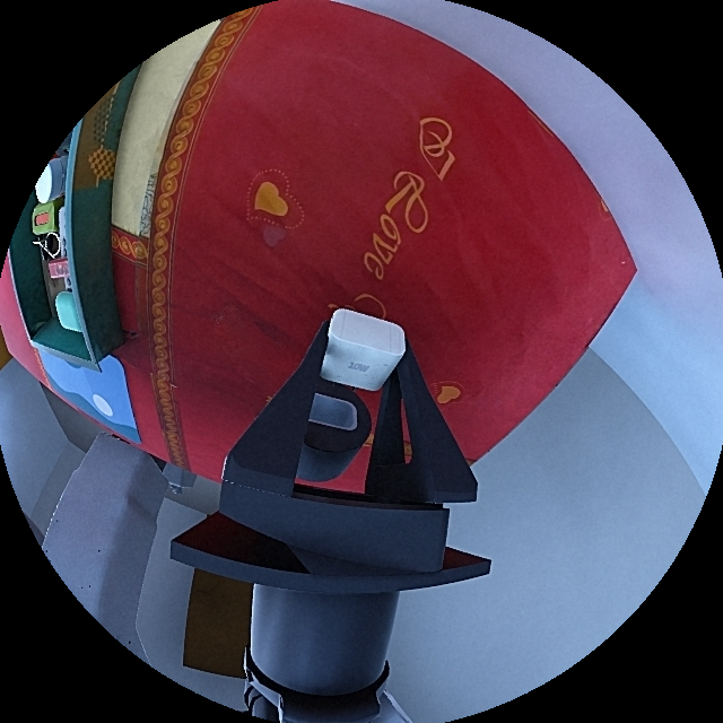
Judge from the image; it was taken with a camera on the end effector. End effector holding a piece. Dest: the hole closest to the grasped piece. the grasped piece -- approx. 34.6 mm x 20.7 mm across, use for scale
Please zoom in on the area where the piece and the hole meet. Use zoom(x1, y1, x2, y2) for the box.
zoom(260, 270, 420, 430)
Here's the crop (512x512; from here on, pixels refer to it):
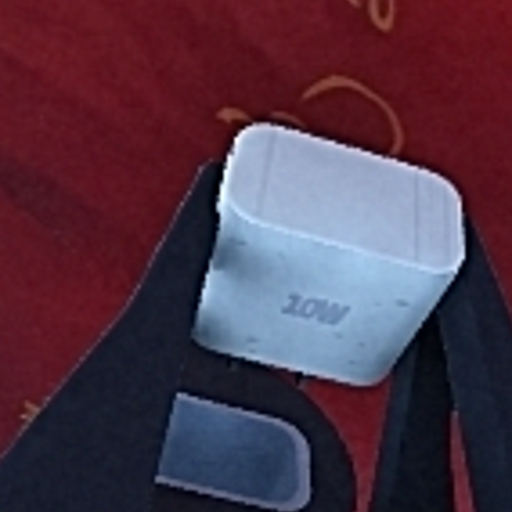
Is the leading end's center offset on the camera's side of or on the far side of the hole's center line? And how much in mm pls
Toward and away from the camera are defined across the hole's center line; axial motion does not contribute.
far side, 1.8 mm
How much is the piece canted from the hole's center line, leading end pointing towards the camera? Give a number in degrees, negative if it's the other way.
-17
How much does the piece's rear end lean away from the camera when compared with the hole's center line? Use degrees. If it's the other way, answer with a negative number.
-17
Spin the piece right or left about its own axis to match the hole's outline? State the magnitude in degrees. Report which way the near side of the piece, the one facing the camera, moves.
right, 2°
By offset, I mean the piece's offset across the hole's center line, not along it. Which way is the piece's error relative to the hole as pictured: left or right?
Right
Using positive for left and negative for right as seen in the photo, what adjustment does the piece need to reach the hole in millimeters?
+3.4 mm
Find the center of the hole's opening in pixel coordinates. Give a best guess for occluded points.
(211, 446)
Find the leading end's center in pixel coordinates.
(267, 367)
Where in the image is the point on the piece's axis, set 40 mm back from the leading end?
(337, 221)
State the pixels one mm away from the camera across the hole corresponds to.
3.6
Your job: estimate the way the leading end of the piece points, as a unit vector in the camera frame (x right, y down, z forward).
[-0.30, 0.59, 0.75]
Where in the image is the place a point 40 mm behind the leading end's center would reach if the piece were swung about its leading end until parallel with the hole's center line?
(355, 180)
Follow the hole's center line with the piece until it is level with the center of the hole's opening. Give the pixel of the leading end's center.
(230, 447)
